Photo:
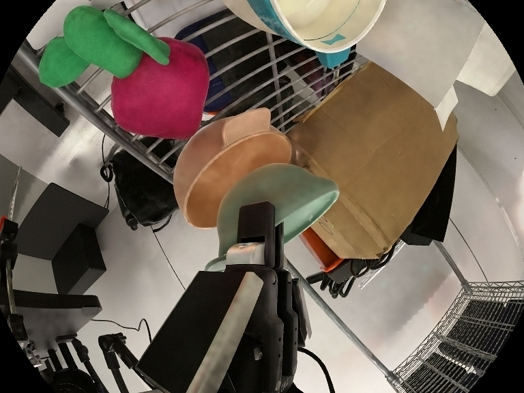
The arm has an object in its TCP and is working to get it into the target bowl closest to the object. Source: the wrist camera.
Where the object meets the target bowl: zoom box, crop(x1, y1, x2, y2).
crop(160, 90, 380, 310)
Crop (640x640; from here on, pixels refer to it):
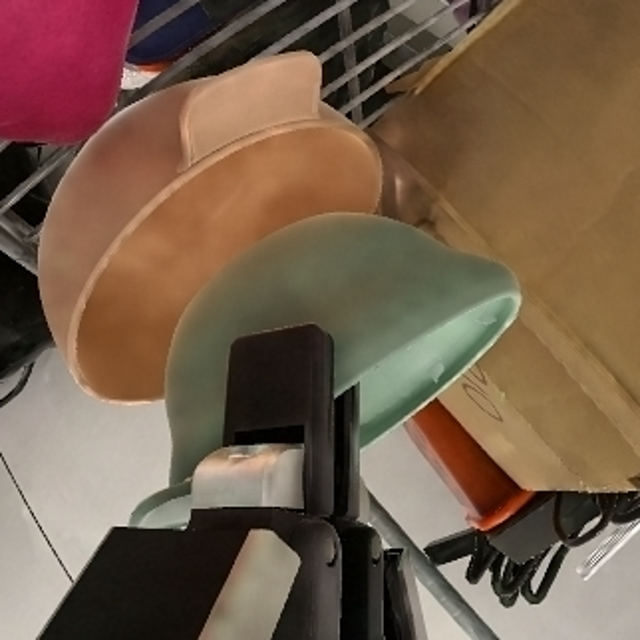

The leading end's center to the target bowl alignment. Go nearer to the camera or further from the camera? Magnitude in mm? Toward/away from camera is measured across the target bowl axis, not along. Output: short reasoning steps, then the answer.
Leading end at (276, 295), target bowl at (242, 281)
Gap along the axis ≈ 6.7 mm
Pushed straight in, it lands at (264, 281)
Its miss has a component of 15.1 px further from the camera
Scale that way ≈ 1.32 px/mm
Offset = 15.1 / 1.32 = 11.4 mm
Answer: Nearer, 11.4 mm

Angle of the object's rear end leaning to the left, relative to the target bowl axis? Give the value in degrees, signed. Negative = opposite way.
6
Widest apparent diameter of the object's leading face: 239 px
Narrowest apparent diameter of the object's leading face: 98 px
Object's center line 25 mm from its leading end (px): (318, 355)
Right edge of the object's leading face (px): (373, 227)
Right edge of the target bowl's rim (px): (378, 166)
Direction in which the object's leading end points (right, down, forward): [-0.54, -0.76, 0.36]
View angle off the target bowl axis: 64°
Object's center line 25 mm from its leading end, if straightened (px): (325, 351)
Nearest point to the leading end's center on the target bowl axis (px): (254, 296)
